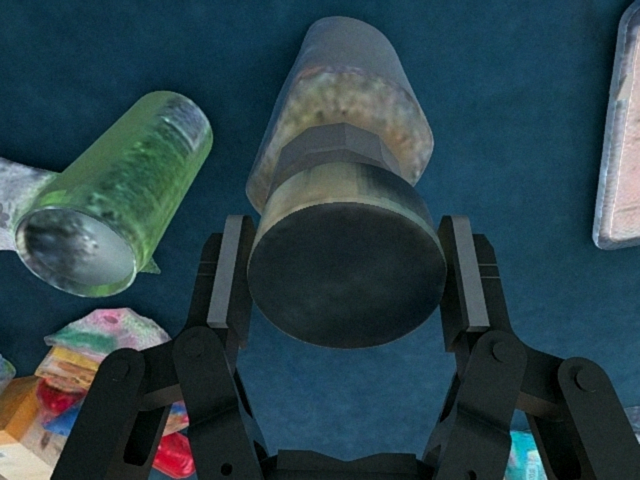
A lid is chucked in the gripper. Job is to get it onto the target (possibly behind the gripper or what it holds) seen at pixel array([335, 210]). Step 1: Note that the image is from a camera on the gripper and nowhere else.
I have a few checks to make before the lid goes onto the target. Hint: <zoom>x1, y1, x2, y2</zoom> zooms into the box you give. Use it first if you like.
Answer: <zoom>120, 50, 430, 360</zoom>
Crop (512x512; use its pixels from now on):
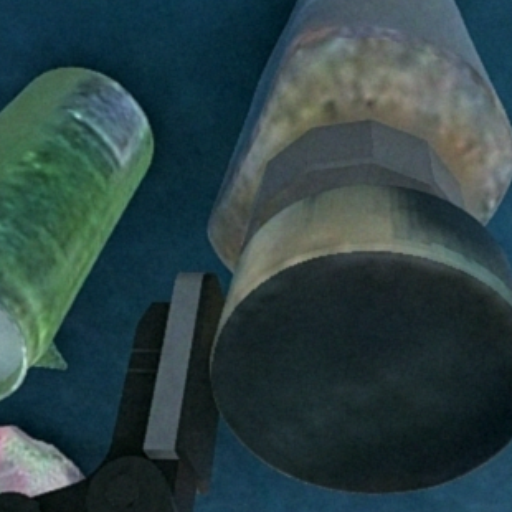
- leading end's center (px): (371, 313)
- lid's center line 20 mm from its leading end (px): (372, 375)
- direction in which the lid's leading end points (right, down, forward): [0.04, -0.59, 0.80]
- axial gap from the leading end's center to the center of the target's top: 19.5 mm
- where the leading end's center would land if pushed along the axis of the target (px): (370, 263)
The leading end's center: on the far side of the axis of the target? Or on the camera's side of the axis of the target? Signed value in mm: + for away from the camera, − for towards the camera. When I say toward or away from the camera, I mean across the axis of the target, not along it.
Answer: -0.4
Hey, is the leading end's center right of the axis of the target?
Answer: yes
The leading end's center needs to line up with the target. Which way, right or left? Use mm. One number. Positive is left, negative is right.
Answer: 3.4
